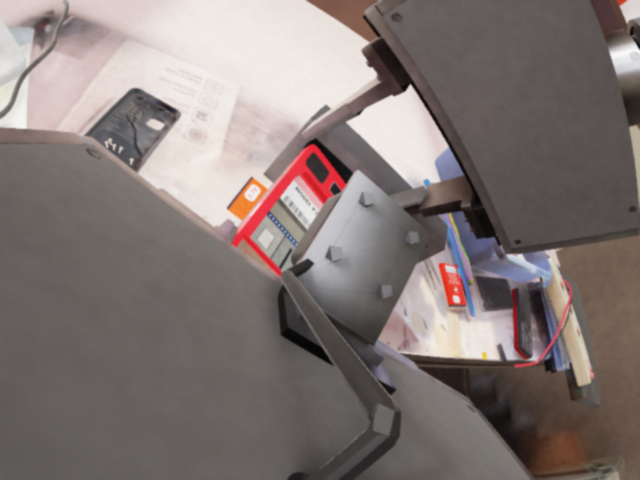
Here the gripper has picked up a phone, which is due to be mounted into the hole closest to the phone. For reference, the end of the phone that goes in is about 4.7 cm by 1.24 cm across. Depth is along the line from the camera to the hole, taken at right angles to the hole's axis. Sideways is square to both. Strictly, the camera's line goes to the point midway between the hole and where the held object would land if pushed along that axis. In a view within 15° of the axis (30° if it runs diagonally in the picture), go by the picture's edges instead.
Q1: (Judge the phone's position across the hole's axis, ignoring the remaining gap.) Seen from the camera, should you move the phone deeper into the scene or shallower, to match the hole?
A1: Shallower
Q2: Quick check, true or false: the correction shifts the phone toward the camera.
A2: True
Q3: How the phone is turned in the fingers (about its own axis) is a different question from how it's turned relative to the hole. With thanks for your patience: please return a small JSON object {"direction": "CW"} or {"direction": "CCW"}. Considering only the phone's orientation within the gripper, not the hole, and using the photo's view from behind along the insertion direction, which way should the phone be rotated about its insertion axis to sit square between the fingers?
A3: {"direction": "CCW"}
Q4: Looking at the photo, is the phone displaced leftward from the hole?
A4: Yes
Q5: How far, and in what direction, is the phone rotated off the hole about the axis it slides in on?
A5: 12 degrees clockwise
